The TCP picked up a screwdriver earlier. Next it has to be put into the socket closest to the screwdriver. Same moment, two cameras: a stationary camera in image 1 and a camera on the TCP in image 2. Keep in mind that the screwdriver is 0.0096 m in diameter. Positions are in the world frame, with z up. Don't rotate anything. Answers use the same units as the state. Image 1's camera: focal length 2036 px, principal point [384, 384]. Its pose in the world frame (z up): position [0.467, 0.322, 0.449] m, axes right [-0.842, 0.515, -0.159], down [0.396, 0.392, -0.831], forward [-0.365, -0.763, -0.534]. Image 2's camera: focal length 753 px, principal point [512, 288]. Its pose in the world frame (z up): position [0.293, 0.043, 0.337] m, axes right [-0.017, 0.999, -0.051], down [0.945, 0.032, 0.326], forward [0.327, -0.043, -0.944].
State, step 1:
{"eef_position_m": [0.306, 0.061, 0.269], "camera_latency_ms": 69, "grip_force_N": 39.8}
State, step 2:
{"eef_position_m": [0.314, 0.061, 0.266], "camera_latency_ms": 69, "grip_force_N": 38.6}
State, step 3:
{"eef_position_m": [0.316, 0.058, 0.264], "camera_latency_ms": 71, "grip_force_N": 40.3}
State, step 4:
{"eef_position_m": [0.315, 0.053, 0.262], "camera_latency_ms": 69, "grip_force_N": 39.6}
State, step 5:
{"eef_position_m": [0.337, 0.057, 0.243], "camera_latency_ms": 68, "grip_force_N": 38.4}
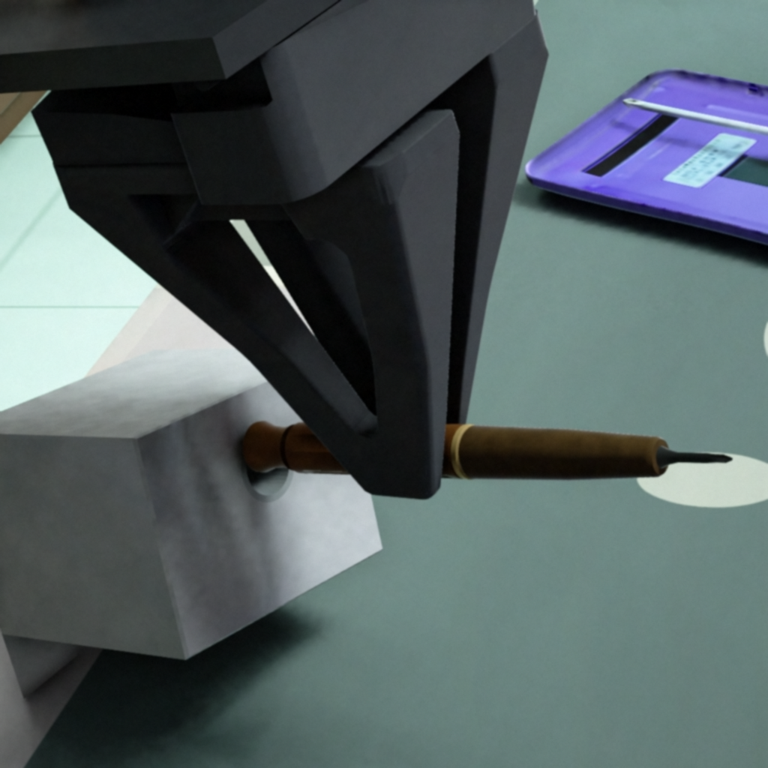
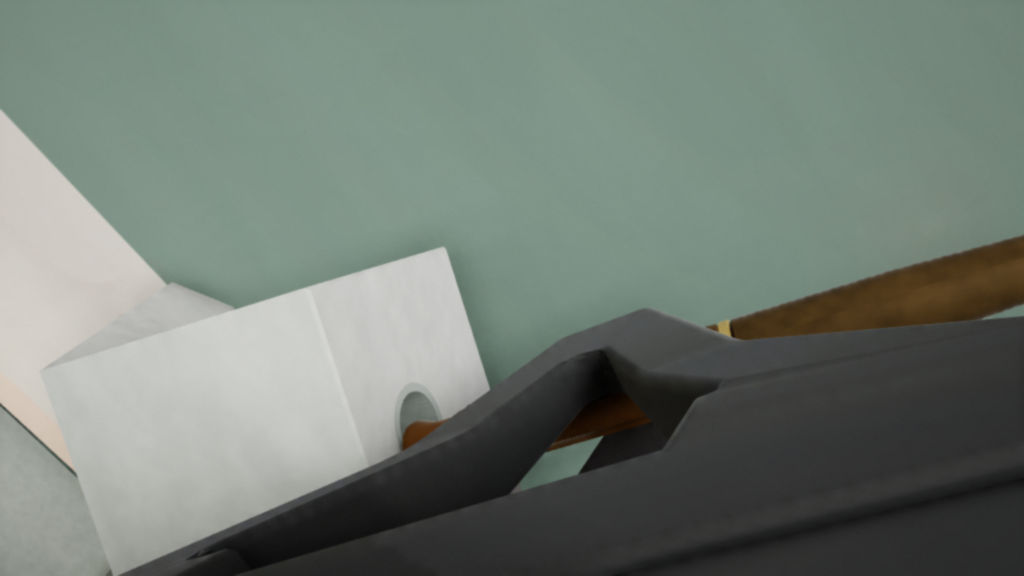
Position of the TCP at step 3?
[0.316, 0.058, 0.264]
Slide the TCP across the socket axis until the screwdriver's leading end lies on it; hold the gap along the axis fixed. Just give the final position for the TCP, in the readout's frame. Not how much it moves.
[0.335, 0.058, 0.238]
